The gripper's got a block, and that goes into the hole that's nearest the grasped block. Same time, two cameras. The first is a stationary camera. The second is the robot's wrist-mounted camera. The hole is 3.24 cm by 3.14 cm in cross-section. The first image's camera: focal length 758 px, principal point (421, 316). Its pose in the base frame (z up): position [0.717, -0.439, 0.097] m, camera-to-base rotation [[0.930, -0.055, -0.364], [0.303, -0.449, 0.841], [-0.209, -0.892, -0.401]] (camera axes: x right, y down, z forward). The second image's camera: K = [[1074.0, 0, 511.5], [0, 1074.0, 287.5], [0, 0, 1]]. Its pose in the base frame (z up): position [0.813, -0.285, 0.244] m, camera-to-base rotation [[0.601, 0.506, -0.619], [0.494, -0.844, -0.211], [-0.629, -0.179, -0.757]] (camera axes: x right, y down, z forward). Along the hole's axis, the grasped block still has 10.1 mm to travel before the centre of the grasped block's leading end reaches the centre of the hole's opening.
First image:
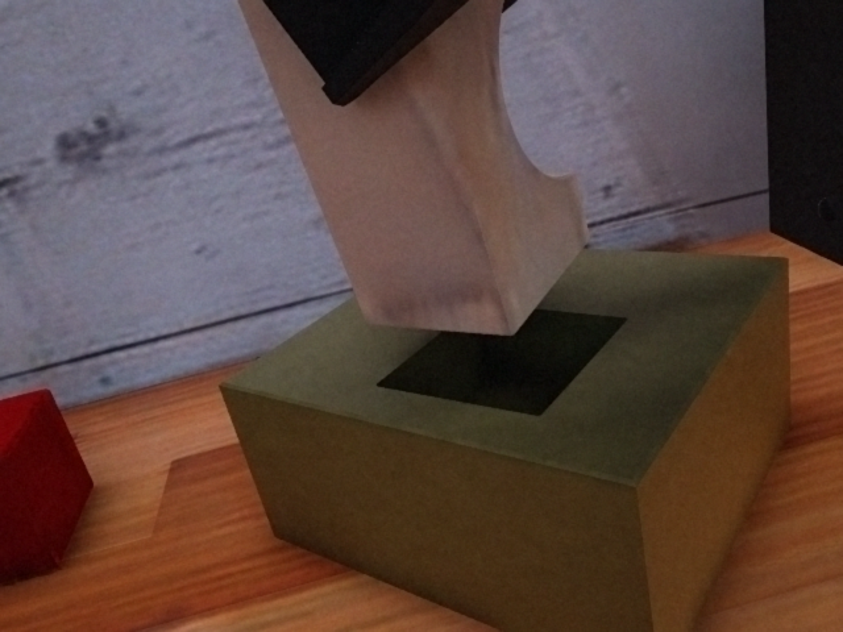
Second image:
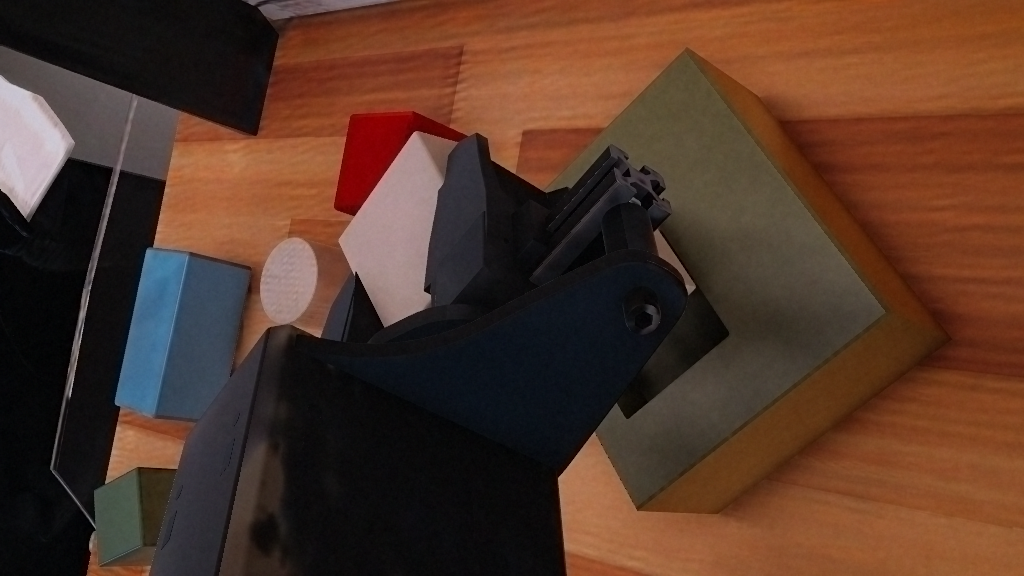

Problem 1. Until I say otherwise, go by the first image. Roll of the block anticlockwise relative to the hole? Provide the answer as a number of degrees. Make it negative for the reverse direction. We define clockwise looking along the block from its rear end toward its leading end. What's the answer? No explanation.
1.0
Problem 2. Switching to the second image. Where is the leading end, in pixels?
(622, 283)
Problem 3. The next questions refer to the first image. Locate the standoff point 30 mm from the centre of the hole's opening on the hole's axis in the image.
(470, 182)
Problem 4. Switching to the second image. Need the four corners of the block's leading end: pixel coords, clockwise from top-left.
(633, 190), (698, 286), (611, 377), (555, 280)
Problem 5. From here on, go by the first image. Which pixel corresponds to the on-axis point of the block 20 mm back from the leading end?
(446, 178)
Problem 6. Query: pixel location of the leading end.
(479, 283)
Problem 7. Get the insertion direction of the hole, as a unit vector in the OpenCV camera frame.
[0.21, 0.89, 0.40]
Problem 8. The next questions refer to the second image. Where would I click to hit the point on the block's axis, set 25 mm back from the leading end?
(543, 270)
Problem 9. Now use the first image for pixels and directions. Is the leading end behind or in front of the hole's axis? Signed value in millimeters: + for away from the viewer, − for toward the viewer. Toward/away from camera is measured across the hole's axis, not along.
7.5
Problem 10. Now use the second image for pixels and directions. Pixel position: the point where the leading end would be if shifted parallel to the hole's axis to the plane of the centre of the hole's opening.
(646, 291)
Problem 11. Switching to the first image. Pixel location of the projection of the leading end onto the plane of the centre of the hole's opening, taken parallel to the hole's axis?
(489, 334)
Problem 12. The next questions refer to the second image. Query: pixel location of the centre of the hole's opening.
(642, 324)
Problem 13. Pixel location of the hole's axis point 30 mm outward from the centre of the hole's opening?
(565, 302)
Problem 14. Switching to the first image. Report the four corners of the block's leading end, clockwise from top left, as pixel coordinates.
(366, 326), (455, 239), (591, 240), (511, 340)
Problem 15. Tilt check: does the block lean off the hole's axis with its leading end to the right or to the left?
right
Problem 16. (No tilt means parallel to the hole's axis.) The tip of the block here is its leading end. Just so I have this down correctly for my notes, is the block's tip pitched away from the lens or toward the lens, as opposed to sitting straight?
Away
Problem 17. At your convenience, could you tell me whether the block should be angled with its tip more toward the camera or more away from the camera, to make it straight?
Toward
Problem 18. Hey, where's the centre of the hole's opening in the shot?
(502, 351)
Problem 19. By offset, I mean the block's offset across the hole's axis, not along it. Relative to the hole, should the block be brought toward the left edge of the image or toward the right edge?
It should be brought toward the right edge.
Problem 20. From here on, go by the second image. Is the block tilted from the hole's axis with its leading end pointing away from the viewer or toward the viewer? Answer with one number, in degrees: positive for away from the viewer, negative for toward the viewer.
-5.6
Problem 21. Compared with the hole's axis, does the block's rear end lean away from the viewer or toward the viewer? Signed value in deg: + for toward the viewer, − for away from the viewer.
-5.6
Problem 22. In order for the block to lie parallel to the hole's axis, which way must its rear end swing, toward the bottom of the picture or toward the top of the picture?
up
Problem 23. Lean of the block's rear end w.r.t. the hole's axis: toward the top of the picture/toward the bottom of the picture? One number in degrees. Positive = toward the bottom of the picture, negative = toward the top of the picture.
5.7
